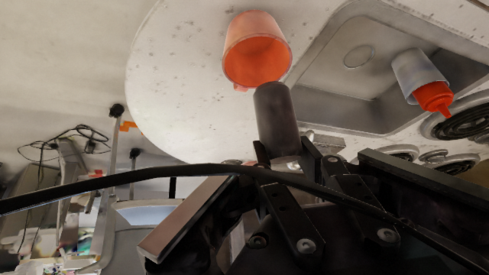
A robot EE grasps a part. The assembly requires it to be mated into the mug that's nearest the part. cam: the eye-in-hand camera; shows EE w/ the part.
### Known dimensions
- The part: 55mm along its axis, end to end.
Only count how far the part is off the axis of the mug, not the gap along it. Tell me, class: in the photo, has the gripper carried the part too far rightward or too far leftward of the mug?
It has carried it too far rightward.
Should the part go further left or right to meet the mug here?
left
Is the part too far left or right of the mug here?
right
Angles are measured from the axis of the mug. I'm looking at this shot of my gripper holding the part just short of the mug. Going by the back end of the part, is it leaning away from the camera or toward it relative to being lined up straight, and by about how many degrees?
Away from the camera, 12°
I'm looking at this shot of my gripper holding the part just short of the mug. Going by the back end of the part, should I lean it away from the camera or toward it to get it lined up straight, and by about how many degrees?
Toward the camera, 12°
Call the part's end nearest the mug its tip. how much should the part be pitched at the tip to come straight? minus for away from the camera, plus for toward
-12°
